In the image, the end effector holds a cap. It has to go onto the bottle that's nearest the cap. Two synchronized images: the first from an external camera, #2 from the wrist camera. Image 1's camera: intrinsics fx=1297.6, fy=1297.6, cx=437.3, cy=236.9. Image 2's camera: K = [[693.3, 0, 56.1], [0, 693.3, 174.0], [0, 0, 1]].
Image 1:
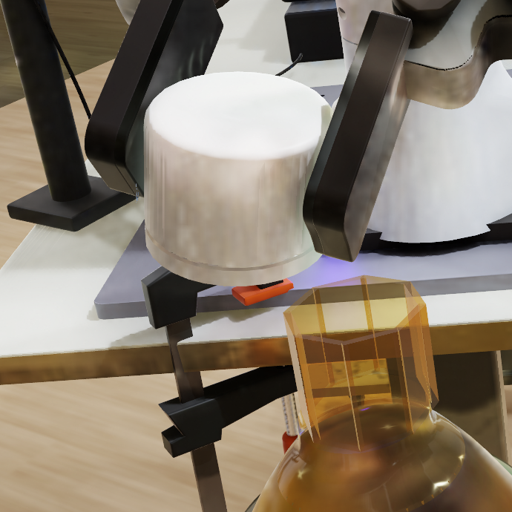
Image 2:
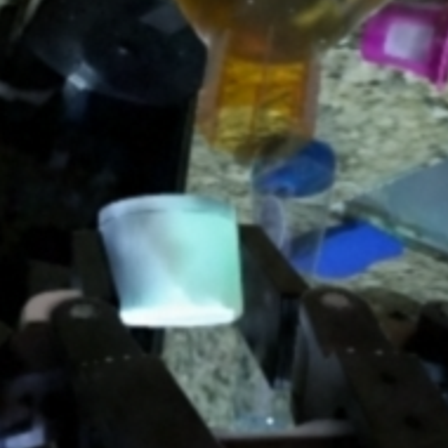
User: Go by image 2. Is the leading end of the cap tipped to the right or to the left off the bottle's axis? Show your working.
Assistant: Leading end at (166, 213)
20 mm back along its center line: (169, 298)
If it were straight, that would be at (150, 293)
The difference has a component of 19.1 px to the right
At about 4.49 px/mm, that's 19.1 / 4.49 = 4.3 mm
Its rear end leans asin(4.3 / 20) = 12° that way, so its leading end points to the left
Answer: left
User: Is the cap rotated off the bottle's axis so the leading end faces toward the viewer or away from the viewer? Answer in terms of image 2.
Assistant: toward
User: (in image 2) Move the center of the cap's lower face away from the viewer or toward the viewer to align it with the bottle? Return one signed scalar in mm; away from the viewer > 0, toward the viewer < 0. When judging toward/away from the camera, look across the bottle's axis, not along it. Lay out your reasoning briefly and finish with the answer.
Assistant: Image 2: leading end at (166, 213), bottle at (253, 132)
Image 1: leading end at (238, 234), bottle at (353, 308)
Let g be the gap along the axis, d the offset away from image 2's camera, and s the offset to the right in image 2
s ≈ -16.3 mm
In image 2 it looks 21.4 mm out along the axis: 0.86 g + 0.5 d + 0.03 s = 21.4
In image 1 it looks 16.0 mm out along the axis: 0.89 g - 0.45 d - 0.11 s = 16.0
Solving: g = 20.4 mm, d = 8.7 mm
Answer: -8.7
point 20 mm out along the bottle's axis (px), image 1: (338, 210)
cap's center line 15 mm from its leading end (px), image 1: (238, 160)
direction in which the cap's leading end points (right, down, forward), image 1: [-0.09, 0.83, 0.56]
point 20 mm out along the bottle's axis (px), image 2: (240, 210)
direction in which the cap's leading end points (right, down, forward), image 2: [0.02, -0.95, 0.32]
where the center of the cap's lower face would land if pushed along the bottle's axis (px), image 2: (181, 139)
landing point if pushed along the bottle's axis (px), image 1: (258, 335)
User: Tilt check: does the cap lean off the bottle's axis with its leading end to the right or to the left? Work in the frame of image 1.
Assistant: left
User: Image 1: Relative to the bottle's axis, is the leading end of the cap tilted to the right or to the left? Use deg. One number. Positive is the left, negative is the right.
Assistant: 10
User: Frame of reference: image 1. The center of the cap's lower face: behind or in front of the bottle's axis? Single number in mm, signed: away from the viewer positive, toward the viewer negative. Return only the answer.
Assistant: -3.6
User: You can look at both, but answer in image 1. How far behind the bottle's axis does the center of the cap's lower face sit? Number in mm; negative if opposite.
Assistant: -3.6
